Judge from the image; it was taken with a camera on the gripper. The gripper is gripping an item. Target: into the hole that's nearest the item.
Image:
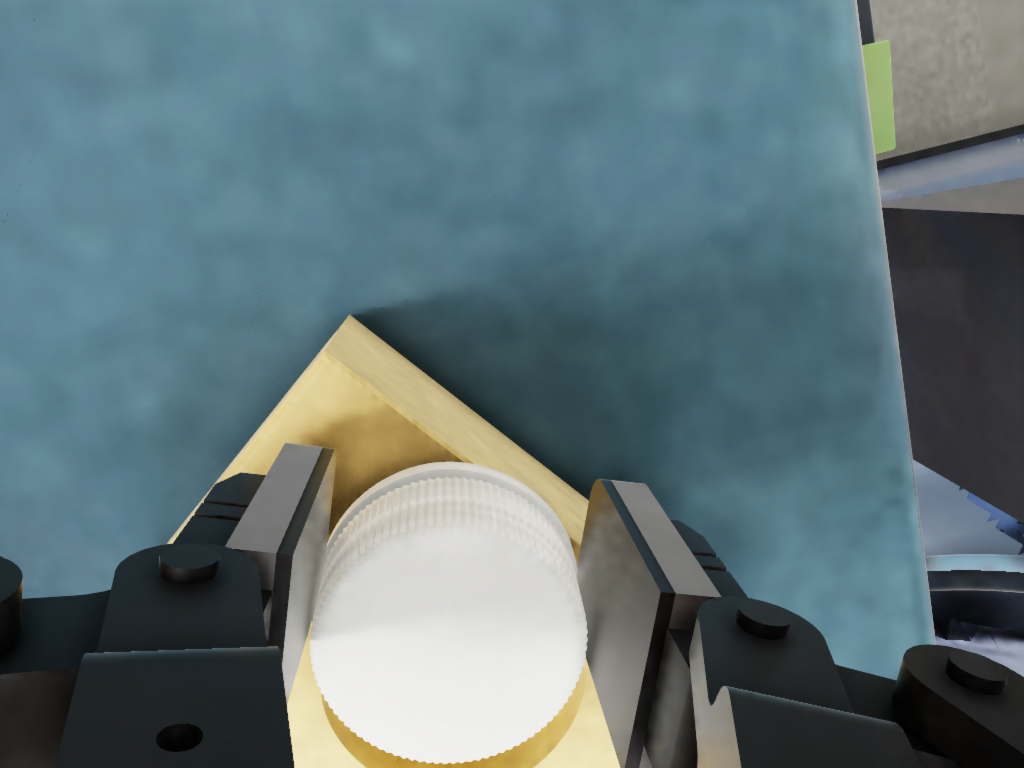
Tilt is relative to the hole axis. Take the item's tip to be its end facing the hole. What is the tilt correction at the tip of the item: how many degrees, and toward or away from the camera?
4° away from the camera
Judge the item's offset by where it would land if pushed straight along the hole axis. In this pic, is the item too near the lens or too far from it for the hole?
Too near
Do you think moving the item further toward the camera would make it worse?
Yes
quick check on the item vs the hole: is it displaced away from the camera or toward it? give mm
toward the camera, 17.5 mm
